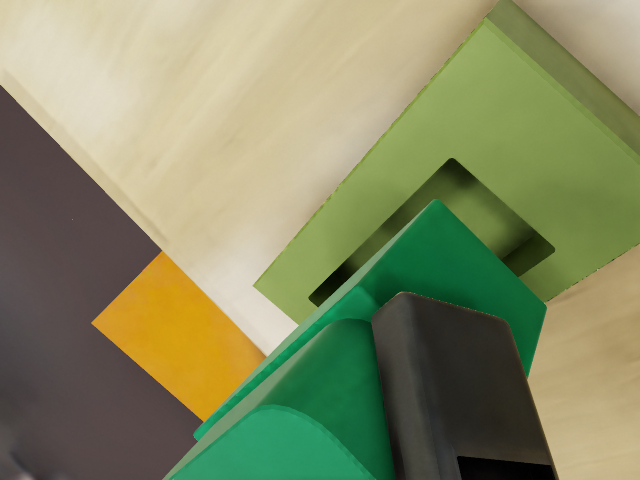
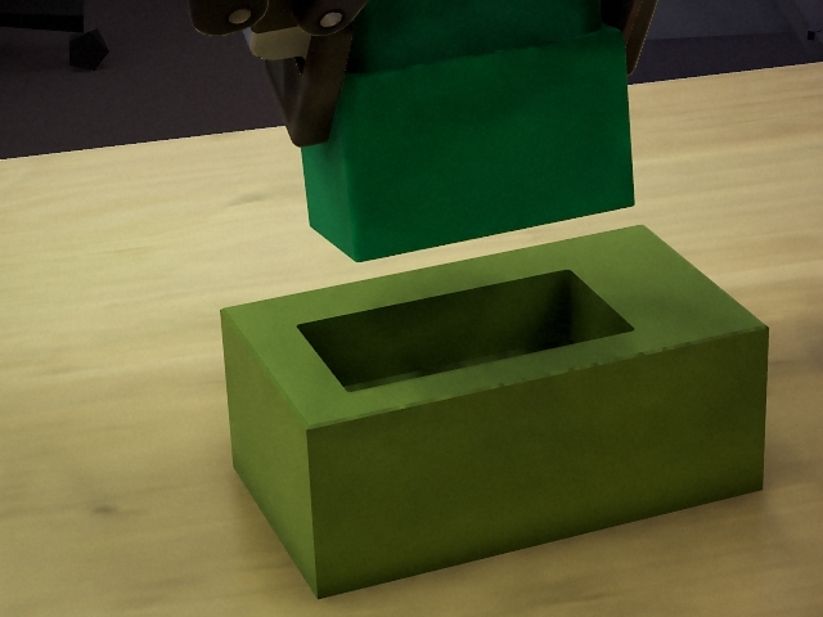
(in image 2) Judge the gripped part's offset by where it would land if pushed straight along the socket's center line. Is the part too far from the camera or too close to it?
Too far from the camera, by 2.0 mm.
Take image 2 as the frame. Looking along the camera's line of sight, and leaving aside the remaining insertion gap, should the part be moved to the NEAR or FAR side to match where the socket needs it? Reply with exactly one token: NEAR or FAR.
NEAR
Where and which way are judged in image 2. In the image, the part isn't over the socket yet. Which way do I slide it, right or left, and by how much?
Left, 2.1 mm
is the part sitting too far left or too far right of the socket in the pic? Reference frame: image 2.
too far right
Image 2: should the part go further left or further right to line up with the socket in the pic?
further left
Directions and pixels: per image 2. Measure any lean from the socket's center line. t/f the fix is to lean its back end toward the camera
true
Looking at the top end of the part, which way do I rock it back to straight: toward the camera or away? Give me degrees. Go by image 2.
Toward the camera, 7.1°
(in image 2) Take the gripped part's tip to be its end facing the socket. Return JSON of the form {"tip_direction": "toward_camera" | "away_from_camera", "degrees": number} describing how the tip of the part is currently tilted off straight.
{"tip_direction": "toward_camera", "degrees": 7.1}
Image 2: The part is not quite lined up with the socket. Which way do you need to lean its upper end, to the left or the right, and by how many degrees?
To the right, 3.3°
